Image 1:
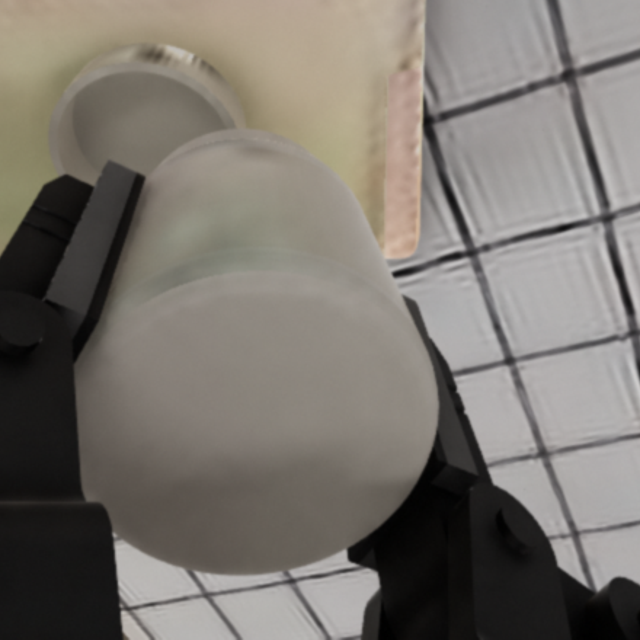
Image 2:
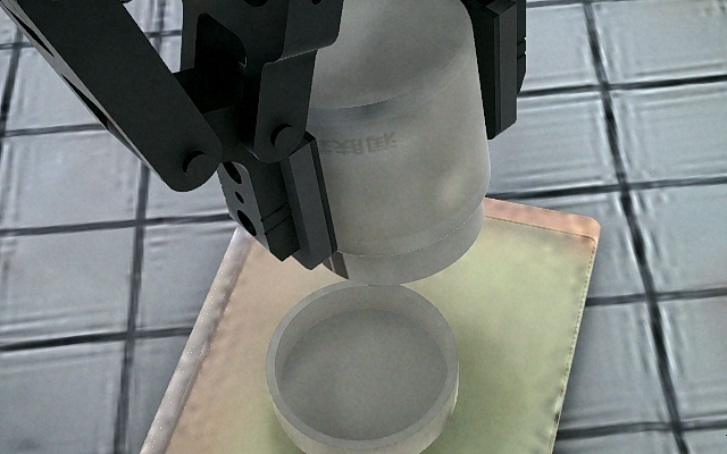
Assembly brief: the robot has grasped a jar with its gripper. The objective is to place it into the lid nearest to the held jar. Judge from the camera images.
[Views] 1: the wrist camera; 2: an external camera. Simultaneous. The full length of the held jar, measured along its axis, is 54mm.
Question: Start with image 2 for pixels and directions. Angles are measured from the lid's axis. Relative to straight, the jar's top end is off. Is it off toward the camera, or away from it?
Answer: away
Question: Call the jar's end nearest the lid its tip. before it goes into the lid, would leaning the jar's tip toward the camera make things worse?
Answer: yes
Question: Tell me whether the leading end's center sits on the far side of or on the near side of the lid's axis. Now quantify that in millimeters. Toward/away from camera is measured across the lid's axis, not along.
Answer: Far side, 22.6 mm
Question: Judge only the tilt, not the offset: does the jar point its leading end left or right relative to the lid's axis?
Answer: Right
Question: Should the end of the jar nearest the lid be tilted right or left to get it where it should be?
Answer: left
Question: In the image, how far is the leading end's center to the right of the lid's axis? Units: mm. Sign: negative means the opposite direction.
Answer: 11.6
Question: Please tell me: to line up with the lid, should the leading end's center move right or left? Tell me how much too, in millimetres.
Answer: Left, 11.6 mm
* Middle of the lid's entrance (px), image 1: [144, 152]
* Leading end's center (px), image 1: [240, 225]
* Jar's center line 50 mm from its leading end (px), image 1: [252, 415]
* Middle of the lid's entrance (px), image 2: [361, 360]
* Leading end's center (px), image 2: [395, 219]
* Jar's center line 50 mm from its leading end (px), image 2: [358, 48]
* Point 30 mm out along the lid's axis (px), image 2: [352, 295]
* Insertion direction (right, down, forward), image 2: [0.07, 0.57, 0.82]
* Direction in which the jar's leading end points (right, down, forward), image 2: [0.17, 0.70, 0.70]
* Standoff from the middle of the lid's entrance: 25.5 mm
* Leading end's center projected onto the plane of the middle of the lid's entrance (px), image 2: [399, 277]
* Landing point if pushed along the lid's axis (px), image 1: [250, 159]
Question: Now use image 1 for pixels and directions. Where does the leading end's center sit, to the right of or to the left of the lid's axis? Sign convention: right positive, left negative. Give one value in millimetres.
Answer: 24.6
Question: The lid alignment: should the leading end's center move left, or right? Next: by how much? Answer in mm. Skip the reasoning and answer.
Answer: Left, 24.6 mm
